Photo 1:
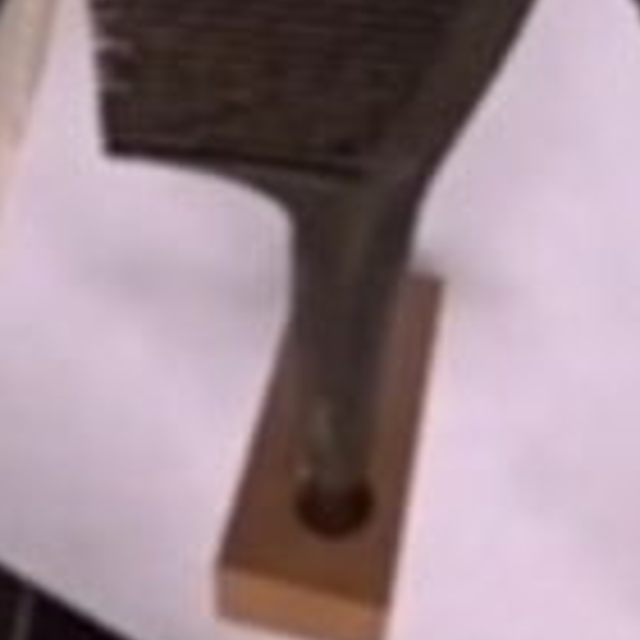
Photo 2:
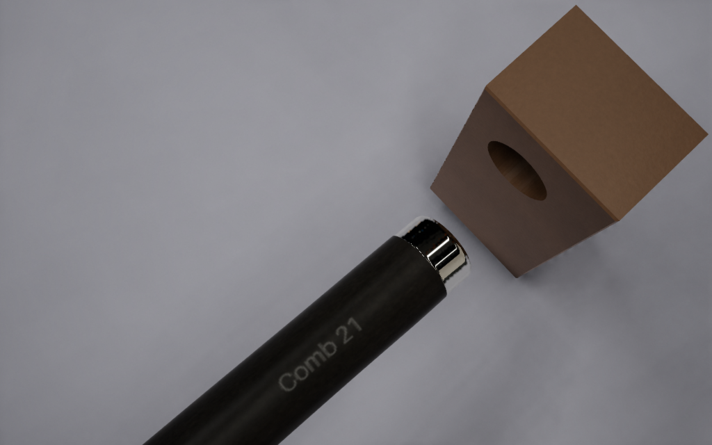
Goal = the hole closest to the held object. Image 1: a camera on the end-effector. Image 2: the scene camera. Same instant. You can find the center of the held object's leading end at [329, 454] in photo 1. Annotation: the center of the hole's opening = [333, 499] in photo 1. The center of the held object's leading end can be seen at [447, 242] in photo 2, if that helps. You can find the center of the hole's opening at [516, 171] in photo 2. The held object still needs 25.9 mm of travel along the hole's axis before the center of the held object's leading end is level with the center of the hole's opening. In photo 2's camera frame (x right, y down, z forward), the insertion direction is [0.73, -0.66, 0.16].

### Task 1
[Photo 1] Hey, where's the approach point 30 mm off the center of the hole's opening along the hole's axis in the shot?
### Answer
[338, 434]
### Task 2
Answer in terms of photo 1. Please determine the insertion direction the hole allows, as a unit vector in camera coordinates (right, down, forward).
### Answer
[-0.01, 0.73, 0.68]
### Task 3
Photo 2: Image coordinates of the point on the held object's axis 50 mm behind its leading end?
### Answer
[284, 381]
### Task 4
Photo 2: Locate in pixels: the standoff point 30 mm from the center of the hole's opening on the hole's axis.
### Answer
[429, 252]
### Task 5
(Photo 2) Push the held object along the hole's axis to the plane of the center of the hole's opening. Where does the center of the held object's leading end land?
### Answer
[523, 171]
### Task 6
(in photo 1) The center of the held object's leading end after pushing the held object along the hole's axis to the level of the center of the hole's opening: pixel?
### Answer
[325, 509]
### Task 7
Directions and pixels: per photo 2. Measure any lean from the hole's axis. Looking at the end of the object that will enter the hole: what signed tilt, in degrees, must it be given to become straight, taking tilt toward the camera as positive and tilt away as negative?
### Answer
7°
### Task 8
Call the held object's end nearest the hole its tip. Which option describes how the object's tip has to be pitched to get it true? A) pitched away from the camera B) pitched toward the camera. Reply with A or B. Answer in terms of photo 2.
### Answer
B
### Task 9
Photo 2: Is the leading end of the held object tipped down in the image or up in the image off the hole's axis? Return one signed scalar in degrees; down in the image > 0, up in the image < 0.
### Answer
+2
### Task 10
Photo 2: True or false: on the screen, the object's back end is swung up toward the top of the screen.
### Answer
True
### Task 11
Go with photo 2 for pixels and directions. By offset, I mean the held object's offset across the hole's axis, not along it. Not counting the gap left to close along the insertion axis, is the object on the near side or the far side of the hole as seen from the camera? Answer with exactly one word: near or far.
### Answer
near
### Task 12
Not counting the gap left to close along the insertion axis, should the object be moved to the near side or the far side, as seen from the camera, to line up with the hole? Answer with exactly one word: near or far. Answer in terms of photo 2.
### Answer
far
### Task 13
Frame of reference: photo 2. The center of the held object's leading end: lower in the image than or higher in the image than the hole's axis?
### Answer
lower
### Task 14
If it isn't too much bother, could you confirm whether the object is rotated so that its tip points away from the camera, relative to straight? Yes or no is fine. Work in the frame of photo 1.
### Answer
Yes
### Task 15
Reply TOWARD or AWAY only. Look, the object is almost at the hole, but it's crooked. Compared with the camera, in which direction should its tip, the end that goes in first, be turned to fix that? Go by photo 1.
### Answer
TOWARD
